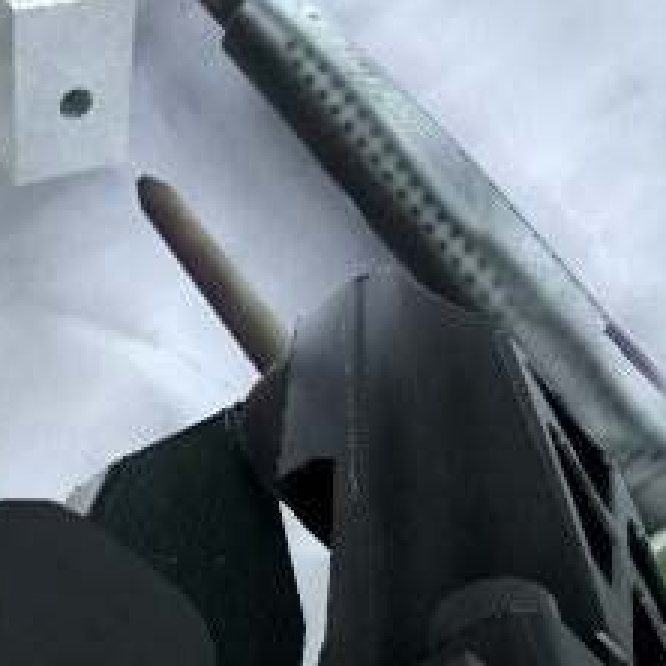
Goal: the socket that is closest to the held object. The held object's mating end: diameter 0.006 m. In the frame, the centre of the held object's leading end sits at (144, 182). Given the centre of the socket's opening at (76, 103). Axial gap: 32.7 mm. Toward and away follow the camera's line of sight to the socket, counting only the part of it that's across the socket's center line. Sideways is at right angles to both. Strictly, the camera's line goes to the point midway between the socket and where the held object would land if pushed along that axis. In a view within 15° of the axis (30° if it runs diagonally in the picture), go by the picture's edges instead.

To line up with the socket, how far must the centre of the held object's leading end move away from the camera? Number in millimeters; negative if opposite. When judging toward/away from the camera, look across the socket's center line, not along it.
4

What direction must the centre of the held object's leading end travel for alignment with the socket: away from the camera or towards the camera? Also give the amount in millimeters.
4 mm away

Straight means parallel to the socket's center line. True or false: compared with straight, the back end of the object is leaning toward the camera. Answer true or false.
true

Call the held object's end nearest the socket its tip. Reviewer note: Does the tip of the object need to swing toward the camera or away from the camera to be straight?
The tip needs to swing 6° toward the camera.

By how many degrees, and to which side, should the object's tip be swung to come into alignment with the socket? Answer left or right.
2 degrees, left

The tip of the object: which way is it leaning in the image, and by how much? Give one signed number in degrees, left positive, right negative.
-2°

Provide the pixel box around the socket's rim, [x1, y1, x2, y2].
[60, 88, 92, 119]

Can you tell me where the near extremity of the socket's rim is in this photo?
(67, 92)

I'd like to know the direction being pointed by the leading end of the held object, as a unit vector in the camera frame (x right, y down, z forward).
[-0.42, -0.49, 0.76]

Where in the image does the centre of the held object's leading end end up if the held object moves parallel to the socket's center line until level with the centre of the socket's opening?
(67, 90)
